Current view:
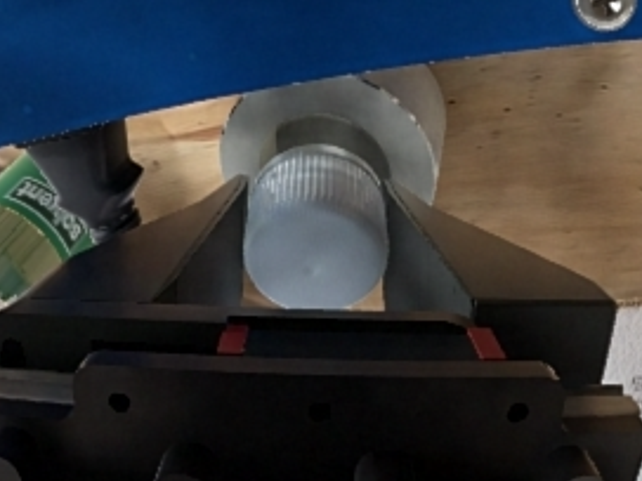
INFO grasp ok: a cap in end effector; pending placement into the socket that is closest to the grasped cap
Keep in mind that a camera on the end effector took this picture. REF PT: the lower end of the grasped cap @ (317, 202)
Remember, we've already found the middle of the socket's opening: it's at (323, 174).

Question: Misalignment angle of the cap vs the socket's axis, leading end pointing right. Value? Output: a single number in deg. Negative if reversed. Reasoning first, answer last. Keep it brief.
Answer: Leading end at (317, 202)
20 mm back along its center line: (316, 252)
If it were straight, that would be at (295, 251)
The difference has a component of 18.9 px right
At about 4.63 px/mm, that's 18.9 / 4.63 = 4.1 mm
Its back end leans asin(4.1 / 20) = 12° that way, so its leading end points left
Final answer: -12
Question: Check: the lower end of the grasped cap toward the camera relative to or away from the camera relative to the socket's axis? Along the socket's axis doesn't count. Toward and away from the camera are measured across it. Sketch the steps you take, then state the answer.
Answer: Leading end at (317, 202), socket at (323, 174)
Gap along the axis ≈ 8.6 mm
Pushed straight in, it lands at (325, 184)
Its miss has a component of 8.6 px away from the camera
Scale that way ≈ 3.33 px/mm
Offset = 8.6 / 3.33 = 2.6 mm
Final answer: away
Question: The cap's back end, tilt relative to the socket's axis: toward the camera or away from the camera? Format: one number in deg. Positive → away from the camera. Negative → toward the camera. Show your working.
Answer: Leading end at (317, 202)
20 mm back along its center line: (316, 252)
If it were straight, that would be at (295, 251)
The difference has a component of 6.1 px toward the camera
At about 3.54 px/mm, that's 6.1 / 3.54 = 1.7 mm
Its back end leans asin(1.7 / 20) = 5° that way, so its leading end points away from the camera
Final answer: -5
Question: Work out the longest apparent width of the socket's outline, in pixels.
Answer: 135
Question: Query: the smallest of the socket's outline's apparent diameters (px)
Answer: 113
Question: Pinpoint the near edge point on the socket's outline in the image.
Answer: (348, 119)
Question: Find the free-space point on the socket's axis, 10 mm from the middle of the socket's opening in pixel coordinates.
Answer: (314, 195)
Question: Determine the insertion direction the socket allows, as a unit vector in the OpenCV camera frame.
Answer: [0.27, -0.60, 0.75]
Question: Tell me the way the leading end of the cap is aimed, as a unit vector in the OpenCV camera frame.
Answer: [0.05, -0.61, 0.79]
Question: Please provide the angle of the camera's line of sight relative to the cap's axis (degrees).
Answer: 33
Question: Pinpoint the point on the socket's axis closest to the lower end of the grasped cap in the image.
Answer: (315, 192)
